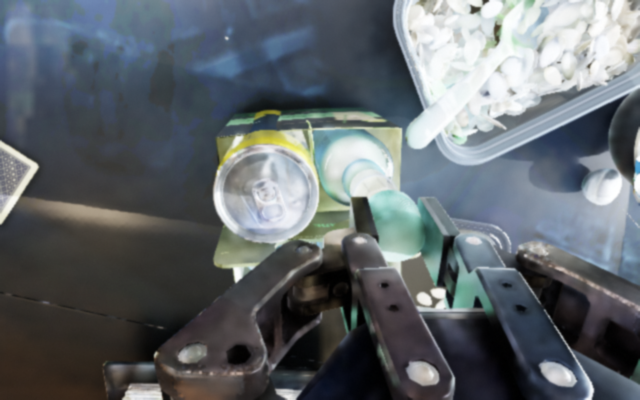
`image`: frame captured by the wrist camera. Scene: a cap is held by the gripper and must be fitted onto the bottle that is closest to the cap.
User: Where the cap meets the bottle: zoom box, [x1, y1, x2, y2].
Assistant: [330, 170, 430, 270]
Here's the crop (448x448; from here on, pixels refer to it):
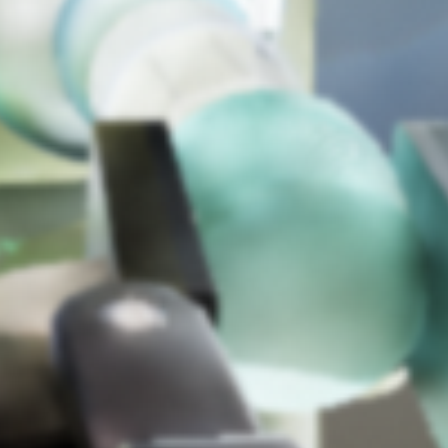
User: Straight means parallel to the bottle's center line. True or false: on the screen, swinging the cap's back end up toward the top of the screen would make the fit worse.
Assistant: False
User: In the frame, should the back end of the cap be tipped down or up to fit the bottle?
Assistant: up
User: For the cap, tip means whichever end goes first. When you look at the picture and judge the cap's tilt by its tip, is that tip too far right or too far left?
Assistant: The tip is too far right.
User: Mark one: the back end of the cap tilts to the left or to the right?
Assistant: left
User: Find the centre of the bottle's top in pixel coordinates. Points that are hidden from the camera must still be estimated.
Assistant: [235, 166]
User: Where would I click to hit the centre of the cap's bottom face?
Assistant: [261, 199]
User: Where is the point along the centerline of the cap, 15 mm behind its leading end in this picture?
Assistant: [287, 271]
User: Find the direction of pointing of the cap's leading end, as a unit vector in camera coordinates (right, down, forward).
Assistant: [0.00, -0.42, 0.91]
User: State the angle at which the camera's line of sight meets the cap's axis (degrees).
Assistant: 28
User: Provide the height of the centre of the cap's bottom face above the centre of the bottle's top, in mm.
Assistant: 10.6
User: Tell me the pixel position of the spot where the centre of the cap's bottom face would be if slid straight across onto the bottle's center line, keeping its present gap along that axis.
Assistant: [262, 202]
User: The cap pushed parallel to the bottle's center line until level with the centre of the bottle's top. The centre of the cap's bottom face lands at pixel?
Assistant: [235, 163]
